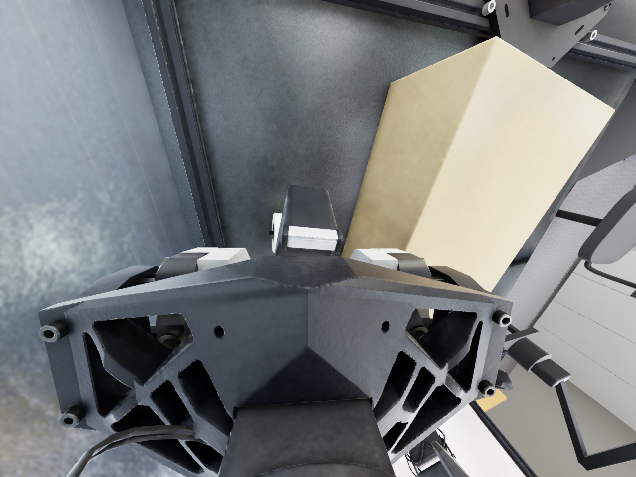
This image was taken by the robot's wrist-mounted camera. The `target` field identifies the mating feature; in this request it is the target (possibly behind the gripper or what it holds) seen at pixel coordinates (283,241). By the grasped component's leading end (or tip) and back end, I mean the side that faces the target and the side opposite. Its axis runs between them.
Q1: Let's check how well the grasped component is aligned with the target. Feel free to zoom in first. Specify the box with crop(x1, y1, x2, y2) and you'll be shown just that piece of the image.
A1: crop(200, 100, 400, 300)
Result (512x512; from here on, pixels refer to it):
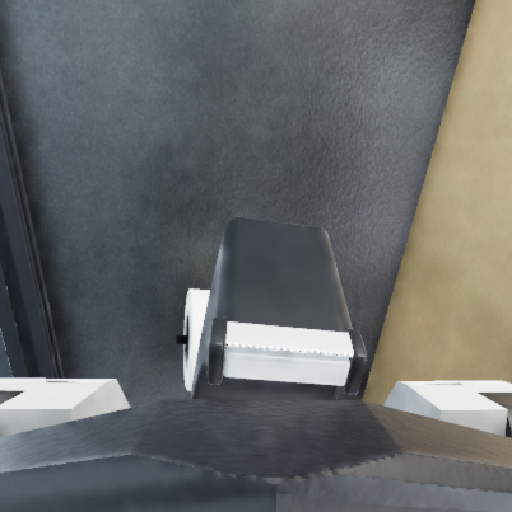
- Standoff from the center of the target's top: 38.1 mm
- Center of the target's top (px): [213, 363]
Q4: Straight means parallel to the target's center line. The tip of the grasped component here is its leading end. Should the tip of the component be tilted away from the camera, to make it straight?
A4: Yes
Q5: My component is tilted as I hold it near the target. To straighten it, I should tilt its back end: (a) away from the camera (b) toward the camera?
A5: b
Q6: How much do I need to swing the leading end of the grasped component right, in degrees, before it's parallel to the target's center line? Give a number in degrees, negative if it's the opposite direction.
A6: -12
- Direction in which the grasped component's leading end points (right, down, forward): [-0.08, -0.60, 0.80]
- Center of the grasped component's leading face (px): [253, 404]
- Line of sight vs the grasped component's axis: 42°
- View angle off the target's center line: 27°
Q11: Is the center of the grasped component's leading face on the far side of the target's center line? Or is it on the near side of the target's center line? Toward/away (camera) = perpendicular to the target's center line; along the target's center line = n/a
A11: Far side
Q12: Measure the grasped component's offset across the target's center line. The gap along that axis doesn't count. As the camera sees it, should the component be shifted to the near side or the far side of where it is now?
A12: the near side
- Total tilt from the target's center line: 15°
